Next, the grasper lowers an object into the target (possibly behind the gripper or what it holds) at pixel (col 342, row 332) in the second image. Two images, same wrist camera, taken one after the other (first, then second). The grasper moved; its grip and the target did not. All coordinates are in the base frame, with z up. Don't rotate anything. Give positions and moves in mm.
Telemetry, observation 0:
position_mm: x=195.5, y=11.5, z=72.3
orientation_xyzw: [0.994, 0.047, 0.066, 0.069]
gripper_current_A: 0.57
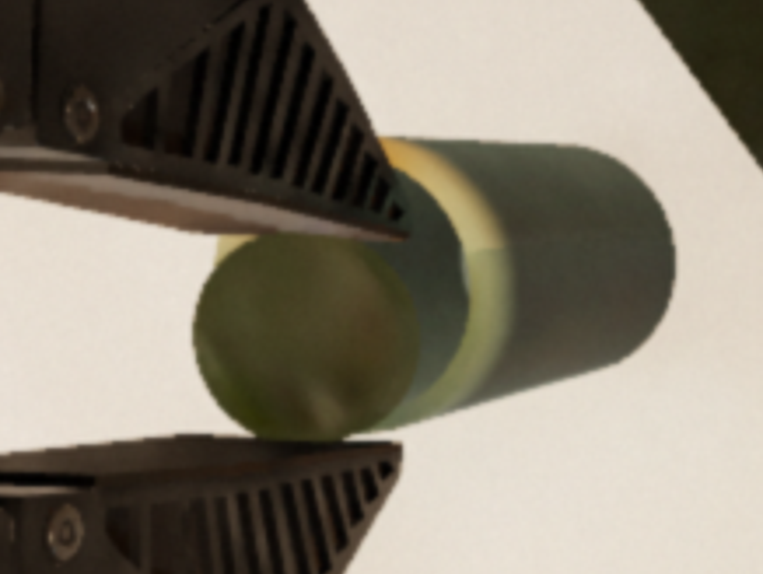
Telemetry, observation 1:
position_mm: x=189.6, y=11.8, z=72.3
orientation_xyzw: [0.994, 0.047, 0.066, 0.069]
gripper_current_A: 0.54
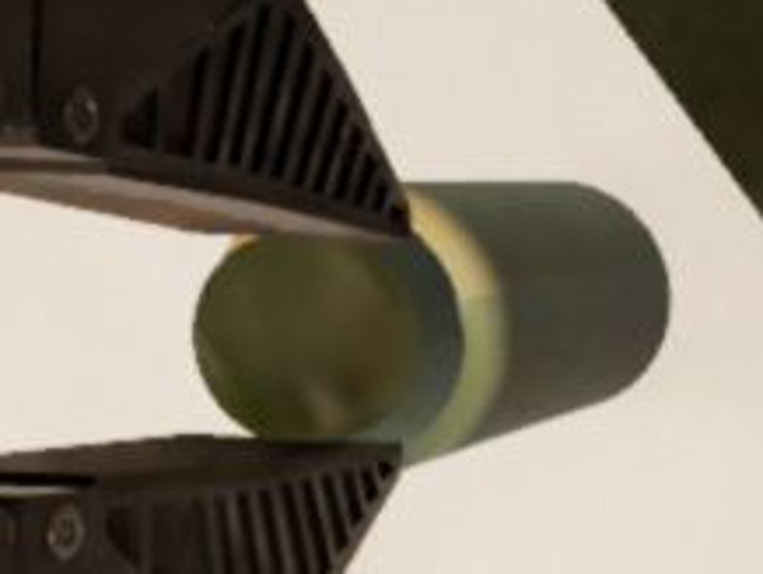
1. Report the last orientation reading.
[0.994, 0.047, 0.066, 0.069]
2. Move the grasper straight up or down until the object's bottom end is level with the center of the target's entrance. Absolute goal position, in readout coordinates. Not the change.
x=189.6, y=11.8, z=67.9
